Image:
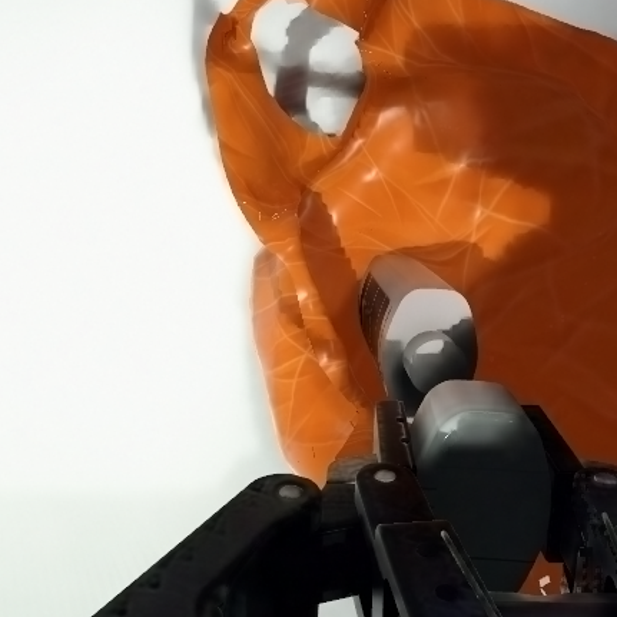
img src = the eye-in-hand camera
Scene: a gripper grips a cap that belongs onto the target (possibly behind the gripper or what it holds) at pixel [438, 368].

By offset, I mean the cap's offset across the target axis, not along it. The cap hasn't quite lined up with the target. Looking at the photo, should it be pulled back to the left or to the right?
It should be pulled back to the right.

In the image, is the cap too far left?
Yes

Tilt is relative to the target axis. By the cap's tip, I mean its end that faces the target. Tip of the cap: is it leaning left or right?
Right.

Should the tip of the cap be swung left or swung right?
It should be swung left.

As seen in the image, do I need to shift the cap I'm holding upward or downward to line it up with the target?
upward

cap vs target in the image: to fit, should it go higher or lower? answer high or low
high
